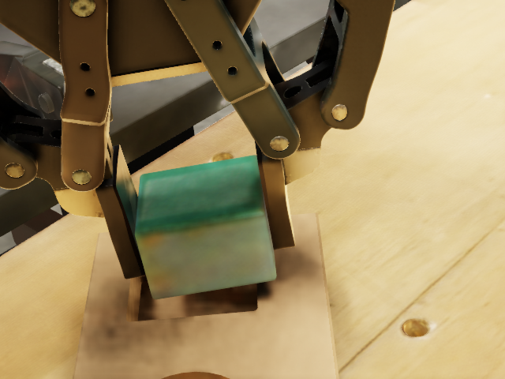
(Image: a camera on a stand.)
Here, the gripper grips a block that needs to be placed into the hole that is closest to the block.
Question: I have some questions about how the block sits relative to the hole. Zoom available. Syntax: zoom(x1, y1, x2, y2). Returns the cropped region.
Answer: zoom(50, 79, 350, 379)
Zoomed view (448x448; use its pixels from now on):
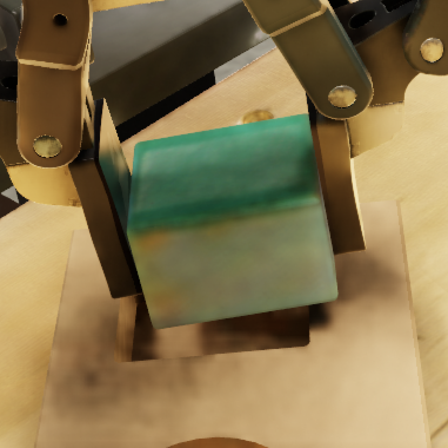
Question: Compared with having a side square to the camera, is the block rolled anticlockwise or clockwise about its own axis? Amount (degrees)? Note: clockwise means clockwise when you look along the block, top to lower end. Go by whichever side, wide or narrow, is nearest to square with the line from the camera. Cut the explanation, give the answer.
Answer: clockwise, 7°
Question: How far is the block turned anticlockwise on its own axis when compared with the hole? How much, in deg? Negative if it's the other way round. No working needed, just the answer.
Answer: 2
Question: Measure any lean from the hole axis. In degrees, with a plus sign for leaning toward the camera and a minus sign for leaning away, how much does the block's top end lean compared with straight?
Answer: -4°
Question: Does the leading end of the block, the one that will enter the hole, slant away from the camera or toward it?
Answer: toward
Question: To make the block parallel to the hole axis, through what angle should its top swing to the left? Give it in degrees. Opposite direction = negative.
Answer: -3
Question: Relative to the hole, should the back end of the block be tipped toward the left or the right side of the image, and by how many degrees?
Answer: Toward the right side, 3 degrees
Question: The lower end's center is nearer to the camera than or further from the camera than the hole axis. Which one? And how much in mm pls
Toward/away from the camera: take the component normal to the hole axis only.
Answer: further, 2 mm
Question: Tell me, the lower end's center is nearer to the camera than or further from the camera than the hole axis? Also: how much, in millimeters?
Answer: further, 2 mm
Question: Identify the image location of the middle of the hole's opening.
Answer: (213, 295)
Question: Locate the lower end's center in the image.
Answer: (244, 267)
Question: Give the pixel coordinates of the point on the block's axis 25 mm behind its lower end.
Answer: (222, 171)
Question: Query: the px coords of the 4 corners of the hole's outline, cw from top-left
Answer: (126, 250), (305, 233), (310, 345), (111, 363)
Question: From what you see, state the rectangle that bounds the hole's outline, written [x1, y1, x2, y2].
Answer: [111, 233, 310, 363]
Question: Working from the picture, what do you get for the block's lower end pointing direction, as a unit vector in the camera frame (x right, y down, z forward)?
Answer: [0.17, 0.85, 0.50]
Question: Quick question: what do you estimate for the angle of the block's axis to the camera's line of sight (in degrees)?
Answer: 56°
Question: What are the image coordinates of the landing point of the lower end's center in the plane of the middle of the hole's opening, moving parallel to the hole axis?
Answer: (247, 284)
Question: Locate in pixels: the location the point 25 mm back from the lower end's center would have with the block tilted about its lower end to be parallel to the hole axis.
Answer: (230, 173)
